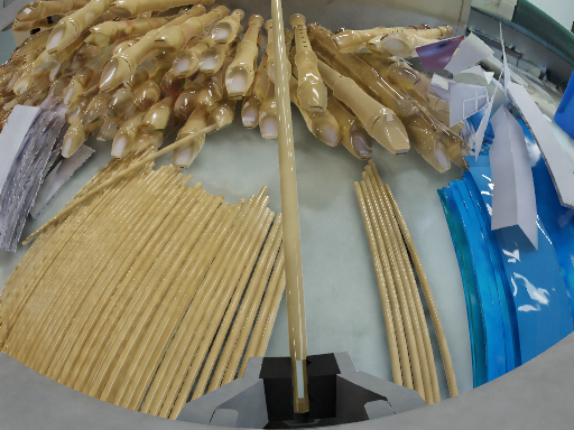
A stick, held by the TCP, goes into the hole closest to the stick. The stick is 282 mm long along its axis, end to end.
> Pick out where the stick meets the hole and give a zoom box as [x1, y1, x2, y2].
[260, 310, 380, 430]
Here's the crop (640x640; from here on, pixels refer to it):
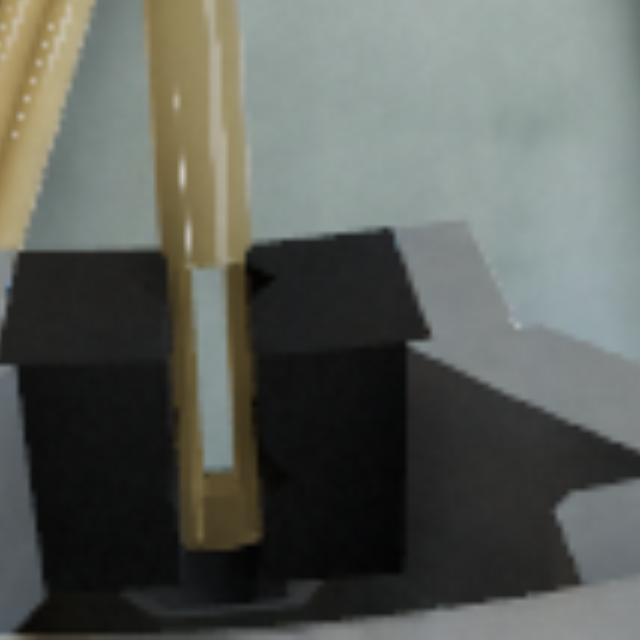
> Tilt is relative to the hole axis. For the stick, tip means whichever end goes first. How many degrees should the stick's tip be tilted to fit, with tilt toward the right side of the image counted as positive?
-5°
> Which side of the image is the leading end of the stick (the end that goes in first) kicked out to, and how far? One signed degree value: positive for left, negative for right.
-5°
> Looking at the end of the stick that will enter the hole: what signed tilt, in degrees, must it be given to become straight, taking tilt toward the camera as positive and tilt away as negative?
-4°
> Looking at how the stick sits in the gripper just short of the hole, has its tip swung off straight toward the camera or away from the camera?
Its tip has swung 4° toward the camera.
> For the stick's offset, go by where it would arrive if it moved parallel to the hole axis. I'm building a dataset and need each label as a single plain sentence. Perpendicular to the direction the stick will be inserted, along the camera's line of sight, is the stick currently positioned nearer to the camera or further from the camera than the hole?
It is positioned nearer to the camera.
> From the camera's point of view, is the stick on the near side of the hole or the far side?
The near side.
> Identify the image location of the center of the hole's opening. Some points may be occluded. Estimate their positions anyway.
(216, 567)
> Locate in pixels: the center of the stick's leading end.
(222, 537)
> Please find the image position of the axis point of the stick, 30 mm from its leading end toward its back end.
(199, 137)
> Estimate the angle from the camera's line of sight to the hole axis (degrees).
54°
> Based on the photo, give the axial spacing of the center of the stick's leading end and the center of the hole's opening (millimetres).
4.1 mm
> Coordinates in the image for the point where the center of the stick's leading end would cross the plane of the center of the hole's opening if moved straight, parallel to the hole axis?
(220, 582)
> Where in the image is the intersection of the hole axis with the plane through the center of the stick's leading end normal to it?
(219, 522)
